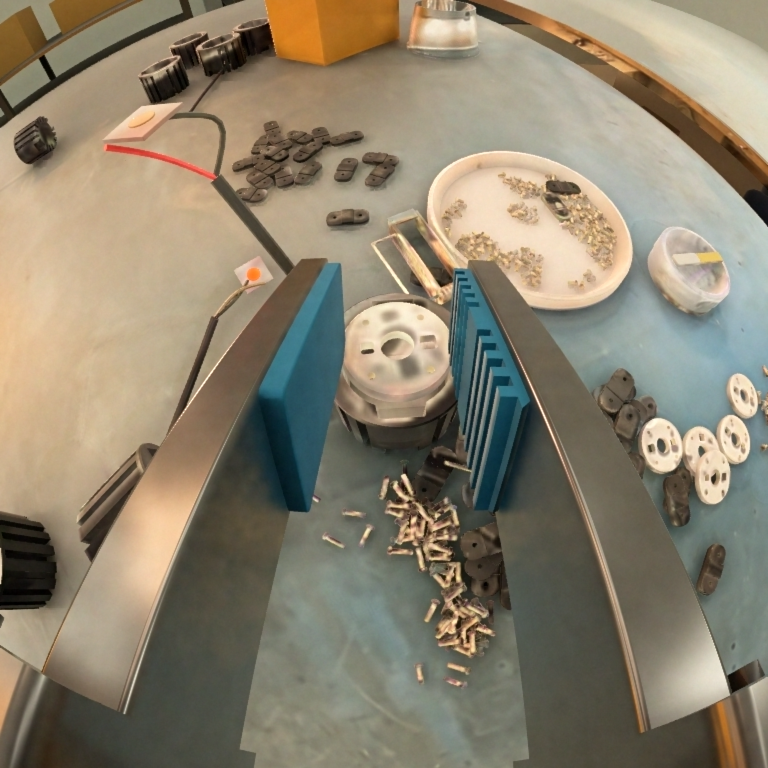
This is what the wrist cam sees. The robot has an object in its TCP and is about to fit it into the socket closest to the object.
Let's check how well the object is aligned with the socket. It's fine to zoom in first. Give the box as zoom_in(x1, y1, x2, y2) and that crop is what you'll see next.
zoom_in(200, 150, 600, 550)
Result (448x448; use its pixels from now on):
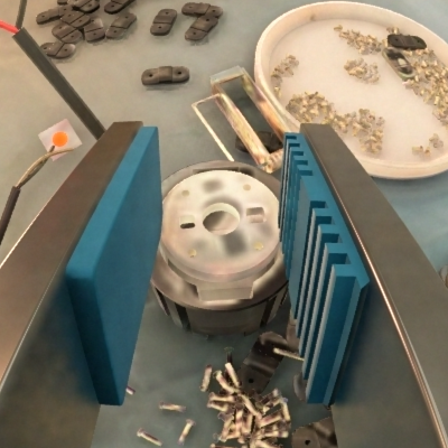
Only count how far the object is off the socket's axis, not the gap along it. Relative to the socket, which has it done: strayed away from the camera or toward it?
toward
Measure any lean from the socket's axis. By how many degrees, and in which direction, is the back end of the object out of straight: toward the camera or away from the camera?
5°, away from the camera
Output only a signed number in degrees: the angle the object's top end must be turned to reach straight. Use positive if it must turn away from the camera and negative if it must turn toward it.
-5
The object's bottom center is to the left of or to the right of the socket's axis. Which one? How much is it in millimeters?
0.0 mm
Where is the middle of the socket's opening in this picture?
(220, 229)
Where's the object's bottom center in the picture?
(220, 226)
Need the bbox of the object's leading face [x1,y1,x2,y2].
[158, 177, 282, 282]
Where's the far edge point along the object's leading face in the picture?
(219, 177)
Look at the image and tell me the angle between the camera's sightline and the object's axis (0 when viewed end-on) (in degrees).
32°
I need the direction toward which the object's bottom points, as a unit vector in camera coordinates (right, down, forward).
[0.03, 0.47, 0.88]
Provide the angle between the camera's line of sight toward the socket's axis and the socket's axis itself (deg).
27°
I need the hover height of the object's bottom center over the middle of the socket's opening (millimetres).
35.5 mm
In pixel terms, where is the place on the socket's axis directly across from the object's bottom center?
(219, 158)
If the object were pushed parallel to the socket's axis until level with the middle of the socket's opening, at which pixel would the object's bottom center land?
(221, 284)
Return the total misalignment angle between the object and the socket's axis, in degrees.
5°
